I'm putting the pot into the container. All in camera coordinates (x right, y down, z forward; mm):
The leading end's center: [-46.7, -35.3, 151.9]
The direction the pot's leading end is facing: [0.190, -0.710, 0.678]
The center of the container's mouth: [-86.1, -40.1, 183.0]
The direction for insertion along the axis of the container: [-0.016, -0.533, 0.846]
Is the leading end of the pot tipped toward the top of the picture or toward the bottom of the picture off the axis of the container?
up
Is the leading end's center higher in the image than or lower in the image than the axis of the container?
higher
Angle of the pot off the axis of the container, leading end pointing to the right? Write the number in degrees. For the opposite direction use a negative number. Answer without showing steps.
12
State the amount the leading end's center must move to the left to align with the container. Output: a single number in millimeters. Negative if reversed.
39
